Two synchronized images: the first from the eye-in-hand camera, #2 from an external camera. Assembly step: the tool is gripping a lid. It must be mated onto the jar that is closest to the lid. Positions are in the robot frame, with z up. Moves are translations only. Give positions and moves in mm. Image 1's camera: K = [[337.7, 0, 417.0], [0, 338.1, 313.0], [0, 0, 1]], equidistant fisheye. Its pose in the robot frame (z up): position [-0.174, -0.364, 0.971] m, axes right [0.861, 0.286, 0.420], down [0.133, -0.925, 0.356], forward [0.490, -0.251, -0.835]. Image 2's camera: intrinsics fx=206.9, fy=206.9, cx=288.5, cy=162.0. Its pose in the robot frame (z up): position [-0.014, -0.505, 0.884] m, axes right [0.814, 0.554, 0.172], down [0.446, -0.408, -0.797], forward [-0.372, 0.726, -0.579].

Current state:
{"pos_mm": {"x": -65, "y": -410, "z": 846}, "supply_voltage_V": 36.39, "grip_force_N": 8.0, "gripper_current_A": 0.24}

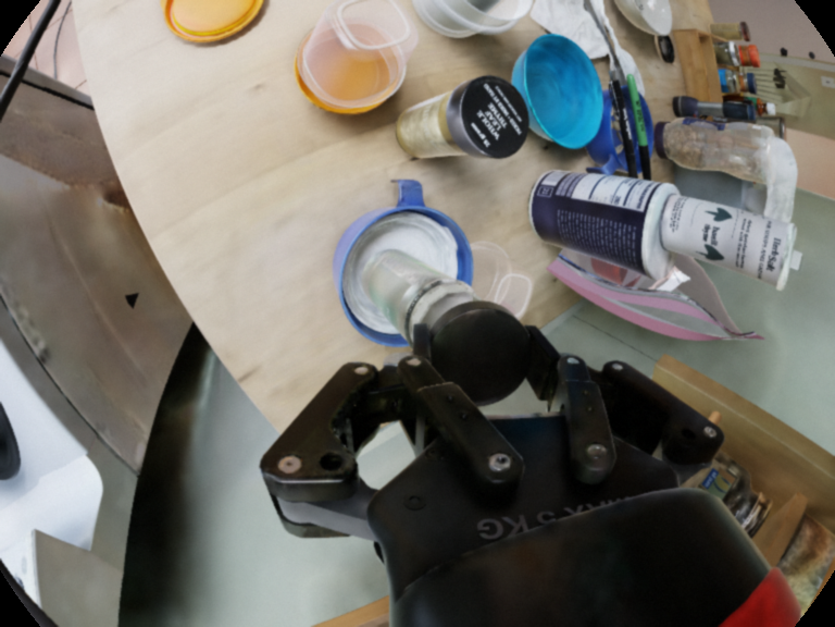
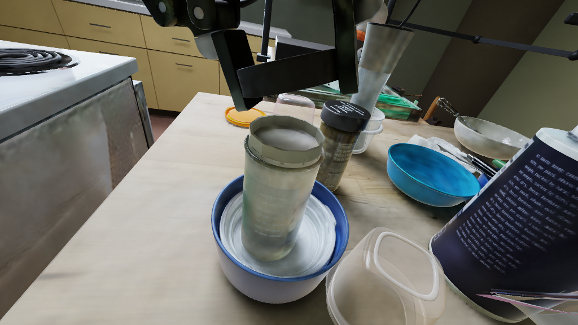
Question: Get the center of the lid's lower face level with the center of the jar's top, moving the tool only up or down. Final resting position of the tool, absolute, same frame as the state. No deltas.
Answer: {"x": -65, "y": -410, "z": 821}

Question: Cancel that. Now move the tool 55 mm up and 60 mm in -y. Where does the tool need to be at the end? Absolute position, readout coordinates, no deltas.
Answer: {"x": -65, "y": -470, "z": 901}
